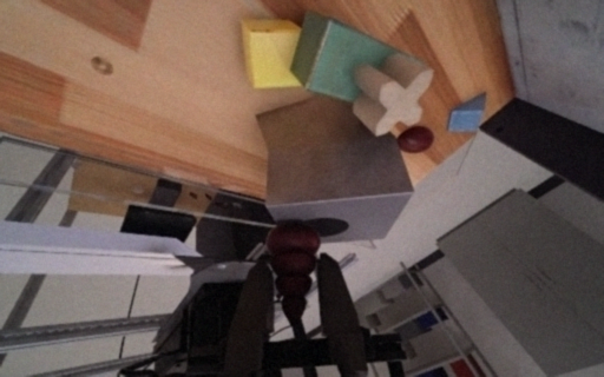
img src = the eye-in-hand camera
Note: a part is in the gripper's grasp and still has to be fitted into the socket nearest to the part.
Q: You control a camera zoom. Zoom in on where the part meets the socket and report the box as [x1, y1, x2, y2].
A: [190, 150, 390, 350]
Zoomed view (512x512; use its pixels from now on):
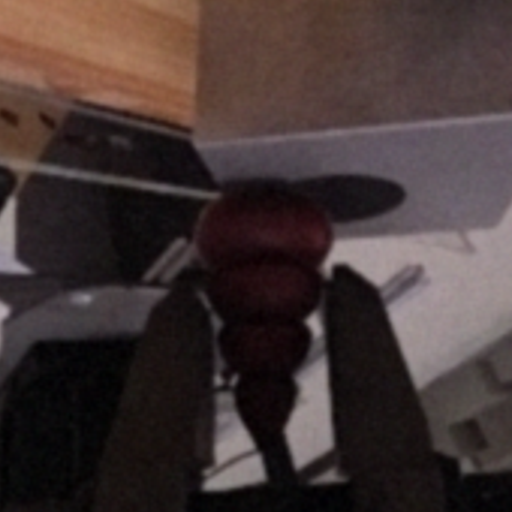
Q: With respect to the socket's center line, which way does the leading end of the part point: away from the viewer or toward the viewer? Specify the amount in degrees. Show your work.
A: If it were straight, the part would be seen about 71° from end-on
It's seen about 63° from end-on
Its tail end leans 71 - 63 = 8° toward the viewer, so its leading end points away from the viewer
Answer: 8° away
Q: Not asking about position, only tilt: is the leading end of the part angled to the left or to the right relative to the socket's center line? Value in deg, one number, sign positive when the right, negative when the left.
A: 0
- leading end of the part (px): [264, 211]
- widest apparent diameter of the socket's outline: 142 px
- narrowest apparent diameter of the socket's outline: 48 px
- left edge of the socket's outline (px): [265, 204]
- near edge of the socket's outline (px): [338, 174]
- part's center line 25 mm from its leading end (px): [264, 311]
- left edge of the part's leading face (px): [205, 214]
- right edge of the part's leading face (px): [323, 208]
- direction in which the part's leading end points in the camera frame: [-0.03, -0.78, 0.62]
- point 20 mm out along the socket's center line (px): [341, 280]
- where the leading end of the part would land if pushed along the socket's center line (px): [263, 200]
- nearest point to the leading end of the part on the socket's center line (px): [336, 212]
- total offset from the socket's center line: 18.8 mm
